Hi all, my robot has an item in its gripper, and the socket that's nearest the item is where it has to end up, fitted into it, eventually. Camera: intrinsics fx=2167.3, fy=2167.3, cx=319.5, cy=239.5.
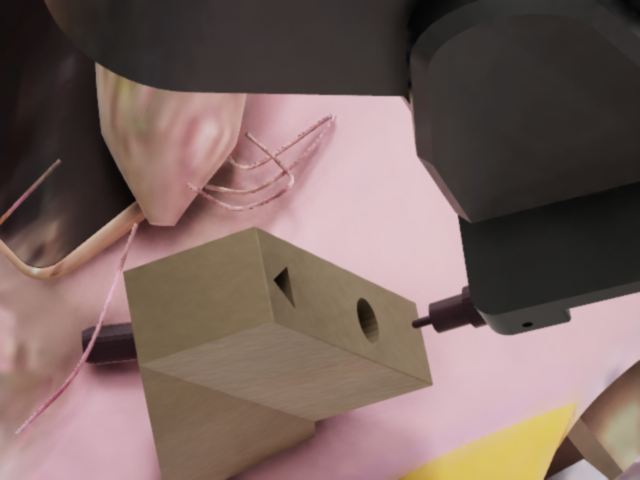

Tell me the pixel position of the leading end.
[411, 325]
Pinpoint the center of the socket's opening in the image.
[368, 321]
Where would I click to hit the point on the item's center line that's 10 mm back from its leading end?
[444, 315]
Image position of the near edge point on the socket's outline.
[359, 323]
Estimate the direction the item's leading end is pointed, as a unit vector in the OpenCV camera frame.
[-0.88, 0.29, 0.36]
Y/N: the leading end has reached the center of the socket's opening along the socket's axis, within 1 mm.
No
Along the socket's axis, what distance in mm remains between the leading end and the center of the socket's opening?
10.5 mm
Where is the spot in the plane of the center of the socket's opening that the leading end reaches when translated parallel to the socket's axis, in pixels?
[378, 336]
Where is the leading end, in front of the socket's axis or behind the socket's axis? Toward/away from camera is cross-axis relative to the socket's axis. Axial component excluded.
Behind
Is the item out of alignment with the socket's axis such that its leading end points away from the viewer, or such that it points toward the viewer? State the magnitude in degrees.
0°
